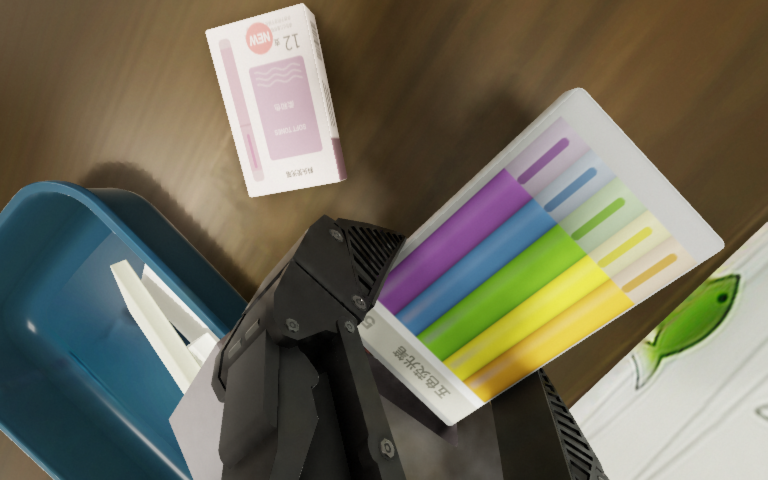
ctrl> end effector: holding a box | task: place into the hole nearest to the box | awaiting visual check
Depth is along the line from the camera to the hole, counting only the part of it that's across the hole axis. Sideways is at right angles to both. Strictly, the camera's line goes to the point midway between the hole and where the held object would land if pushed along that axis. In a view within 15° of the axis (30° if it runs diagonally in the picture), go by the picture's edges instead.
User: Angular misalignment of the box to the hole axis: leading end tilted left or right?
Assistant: left
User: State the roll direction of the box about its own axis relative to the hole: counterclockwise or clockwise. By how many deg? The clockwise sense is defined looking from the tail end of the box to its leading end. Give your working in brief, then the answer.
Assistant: Across its leading end, its midline runs from [335, 309] to [448, 417]
Matched to the hole, that would run from [335, 309] to [448, 417]
So it's rolled about 0°
=> 0°
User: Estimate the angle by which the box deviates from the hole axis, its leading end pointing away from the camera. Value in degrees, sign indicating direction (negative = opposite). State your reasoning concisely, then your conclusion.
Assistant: If it were straight, the box would be seen about 59° from end-on
It's seen about 59° from end-on
Its tail end leans 59 - 59 = 0°
=> 0
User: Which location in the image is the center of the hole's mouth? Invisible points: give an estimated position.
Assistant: [388, 382]
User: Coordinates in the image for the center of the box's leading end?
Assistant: [393, 364]
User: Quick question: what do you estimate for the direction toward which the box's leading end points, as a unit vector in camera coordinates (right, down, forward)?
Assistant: [-0.68, 0.65, 0.33]
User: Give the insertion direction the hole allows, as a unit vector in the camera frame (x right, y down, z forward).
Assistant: [-0.57, 0.77, 0.29]
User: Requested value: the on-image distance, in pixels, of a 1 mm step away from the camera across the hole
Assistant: 1.1
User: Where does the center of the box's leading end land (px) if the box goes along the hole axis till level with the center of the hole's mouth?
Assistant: [382, 376]
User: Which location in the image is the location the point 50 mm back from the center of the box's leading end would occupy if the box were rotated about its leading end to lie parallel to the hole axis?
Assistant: [456, 290]
